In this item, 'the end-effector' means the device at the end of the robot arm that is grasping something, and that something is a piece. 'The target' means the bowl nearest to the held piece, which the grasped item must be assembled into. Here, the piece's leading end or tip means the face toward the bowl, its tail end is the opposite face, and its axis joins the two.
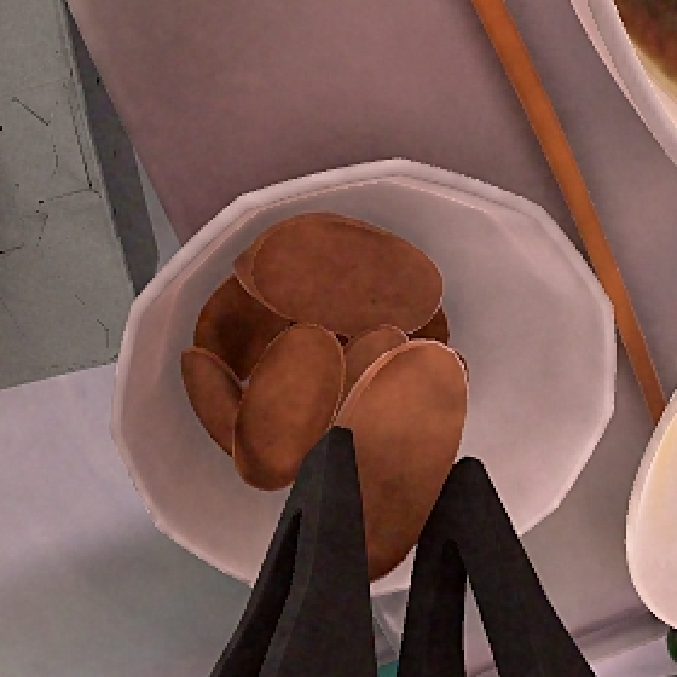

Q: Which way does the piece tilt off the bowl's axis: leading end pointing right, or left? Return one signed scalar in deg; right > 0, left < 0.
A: -7.1

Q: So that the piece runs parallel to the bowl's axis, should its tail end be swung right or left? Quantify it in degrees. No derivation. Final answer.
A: 7.1° left

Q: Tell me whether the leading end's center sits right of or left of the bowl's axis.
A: Left

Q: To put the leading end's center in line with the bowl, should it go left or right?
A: Right

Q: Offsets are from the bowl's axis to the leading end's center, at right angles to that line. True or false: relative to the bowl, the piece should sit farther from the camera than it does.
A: True

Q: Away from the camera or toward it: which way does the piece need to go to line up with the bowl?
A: away

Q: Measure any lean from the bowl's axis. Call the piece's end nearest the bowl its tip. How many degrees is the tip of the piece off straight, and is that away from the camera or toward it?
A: 10.2°, away from the camera

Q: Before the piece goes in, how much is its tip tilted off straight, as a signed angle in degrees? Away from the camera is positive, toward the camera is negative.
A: +10.2°

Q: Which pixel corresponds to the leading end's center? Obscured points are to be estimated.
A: (379, 469)

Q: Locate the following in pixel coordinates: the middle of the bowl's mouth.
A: (376, 423)

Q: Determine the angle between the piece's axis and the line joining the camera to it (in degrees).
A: 30.3

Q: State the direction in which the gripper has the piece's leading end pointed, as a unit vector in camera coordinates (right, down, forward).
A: [-0.31, -0.43, 0.85]

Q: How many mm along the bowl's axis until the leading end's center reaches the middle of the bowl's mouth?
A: 24.0 mm

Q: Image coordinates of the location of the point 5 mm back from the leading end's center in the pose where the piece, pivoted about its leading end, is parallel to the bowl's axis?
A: (384, 486)

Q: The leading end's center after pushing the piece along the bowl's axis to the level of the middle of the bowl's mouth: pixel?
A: (361, 401)

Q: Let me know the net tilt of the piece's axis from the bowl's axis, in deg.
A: 12.4
